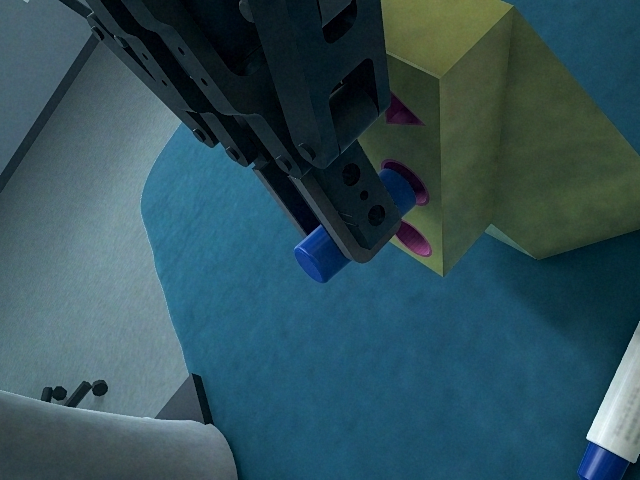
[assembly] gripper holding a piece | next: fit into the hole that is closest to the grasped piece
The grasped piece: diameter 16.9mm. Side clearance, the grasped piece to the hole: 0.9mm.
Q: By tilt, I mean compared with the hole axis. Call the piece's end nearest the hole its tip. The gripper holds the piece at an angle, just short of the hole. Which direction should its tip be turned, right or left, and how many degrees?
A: Left, 4 degrees
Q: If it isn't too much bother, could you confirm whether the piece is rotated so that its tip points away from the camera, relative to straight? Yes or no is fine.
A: Yes
